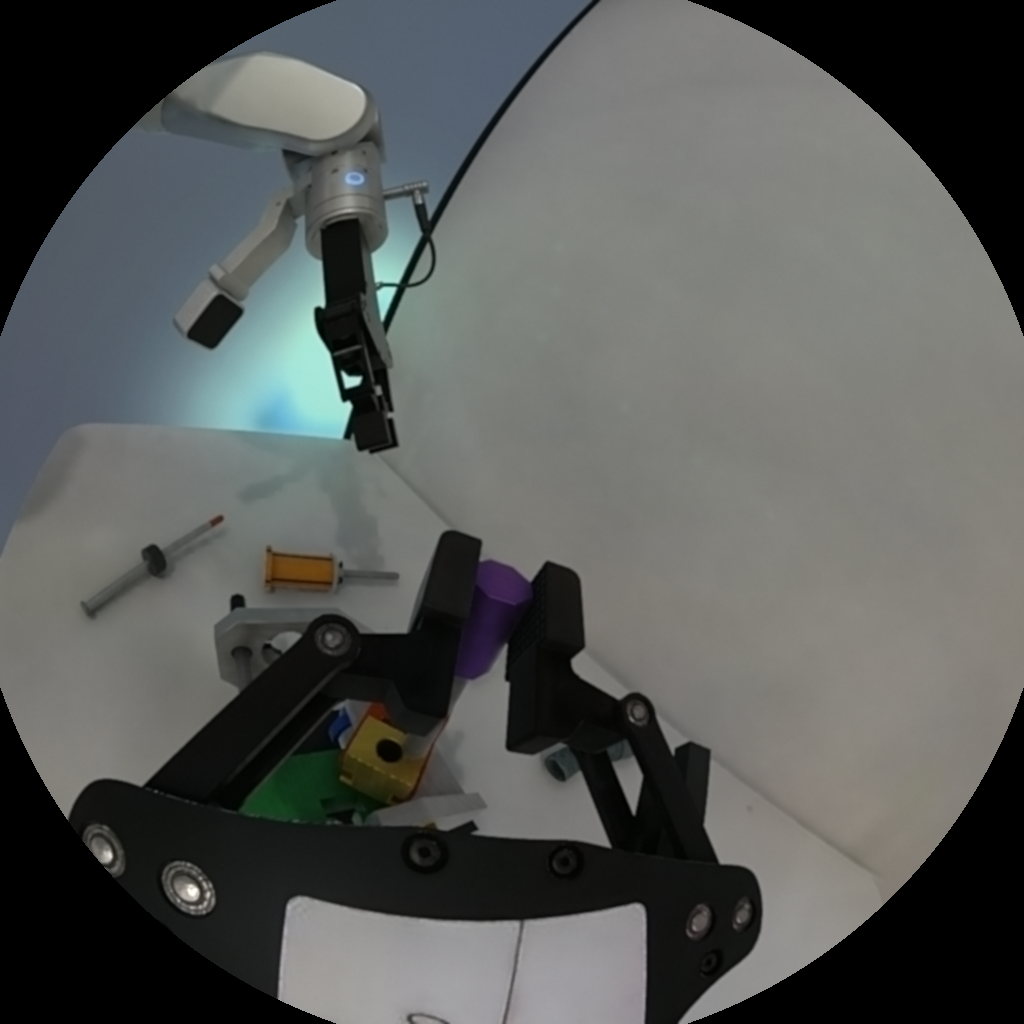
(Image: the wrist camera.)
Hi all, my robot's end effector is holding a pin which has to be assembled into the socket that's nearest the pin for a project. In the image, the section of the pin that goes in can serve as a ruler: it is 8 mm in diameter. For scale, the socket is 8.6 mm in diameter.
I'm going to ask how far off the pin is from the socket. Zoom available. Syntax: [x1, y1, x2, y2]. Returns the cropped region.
[330, 680, 450, 800]
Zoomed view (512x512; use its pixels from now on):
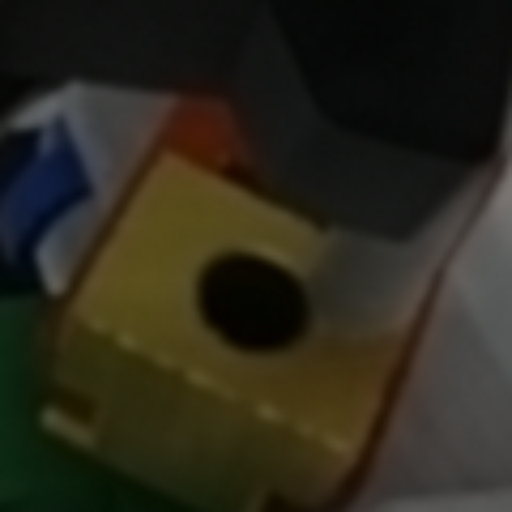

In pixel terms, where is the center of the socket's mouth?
[254, 299]

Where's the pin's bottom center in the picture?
[349, 309]

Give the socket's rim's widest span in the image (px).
114 px

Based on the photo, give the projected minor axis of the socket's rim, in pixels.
92 px

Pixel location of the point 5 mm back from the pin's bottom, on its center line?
[363, 282]

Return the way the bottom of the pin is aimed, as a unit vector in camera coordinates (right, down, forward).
[-0.40, 0.84, 0.36]

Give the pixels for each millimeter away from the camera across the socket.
10.4

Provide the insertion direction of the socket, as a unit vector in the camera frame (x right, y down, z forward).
[-0.41, 0.85, 0.34]

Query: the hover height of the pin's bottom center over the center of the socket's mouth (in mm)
5 mm

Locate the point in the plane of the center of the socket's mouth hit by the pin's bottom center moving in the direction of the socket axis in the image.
[335, 334]

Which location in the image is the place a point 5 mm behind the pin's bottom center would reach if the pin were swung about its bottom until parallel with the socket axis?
[364, 282]

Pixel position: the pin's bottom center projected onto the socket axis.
[266, 274]
